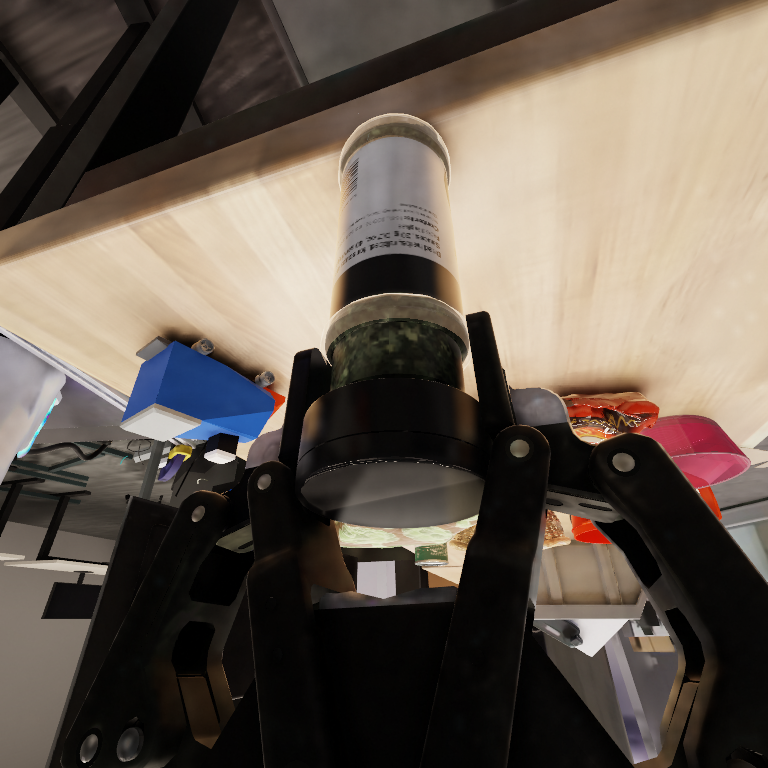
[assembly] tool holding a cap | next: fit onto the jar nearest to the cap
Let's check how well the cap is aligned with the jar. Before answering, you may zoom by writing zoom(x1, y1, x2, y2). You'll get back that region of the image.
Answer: zoom(270, 250, 560, 540)
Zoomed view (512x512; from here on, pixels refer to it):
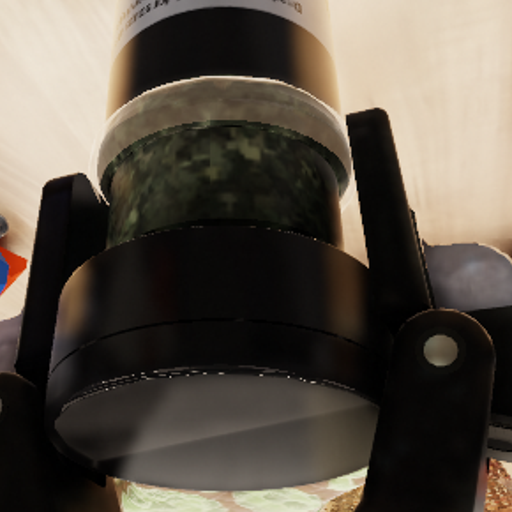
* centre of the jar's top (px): (225, 281)
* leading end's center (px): (222, 318)
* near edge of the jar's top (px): (224, 217)
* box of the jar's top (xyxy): [105, 219, 347, 327]
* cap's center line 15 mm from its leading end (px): (222, 411)
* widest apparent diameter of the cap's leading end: 327 px
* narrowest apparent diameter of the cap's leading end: 160 px
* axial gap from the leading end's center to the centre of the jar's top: 10.7 mm
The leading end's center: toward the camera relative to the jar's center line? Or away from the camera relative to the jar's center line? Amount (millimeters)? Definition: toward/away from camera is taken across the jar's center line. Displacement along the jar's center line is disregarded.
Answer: toward, 8.5 mm
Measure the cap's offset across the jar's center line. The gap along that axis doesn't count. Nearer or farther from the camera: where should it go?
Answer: farther
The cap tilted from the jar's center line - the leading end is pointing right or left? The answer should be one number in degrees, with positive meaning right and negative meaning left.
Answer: 0
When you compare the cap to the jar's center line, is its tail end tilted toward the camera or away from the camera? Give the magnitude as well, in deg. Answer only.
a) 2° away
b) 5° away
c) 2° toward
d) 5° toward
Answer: d
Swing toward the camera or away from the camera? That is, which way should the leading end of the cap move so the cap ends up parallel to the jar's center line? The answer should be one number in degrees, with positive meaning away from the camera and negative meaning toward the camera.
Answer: -5
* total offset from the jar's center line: 8.5 mm
